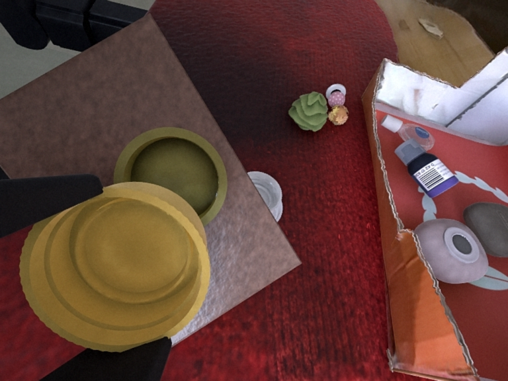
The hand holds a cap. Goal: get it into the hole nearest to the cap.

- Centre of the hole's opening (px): (172, 183)
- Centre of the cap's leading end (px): (140, 245)
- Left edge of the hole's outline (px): (123, 184)
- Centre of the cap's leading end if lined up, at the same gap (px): (146, 201)
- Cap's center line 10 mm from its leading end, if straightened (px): (125, 264)

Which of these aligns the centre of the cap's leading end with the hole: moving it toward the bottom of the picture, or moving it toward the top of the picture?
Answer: Up

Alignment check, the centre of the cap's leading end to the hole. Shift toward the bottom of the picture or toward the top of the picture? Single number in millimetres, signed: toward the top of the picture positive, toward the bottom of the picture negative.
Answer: +10.2

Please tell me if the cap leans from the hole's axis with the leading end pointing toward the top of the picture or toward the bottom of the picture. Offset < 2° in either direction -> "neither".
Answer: Up

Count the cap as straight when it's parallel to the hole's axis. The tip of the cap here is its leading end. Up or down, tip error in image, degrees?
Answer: Up 4°
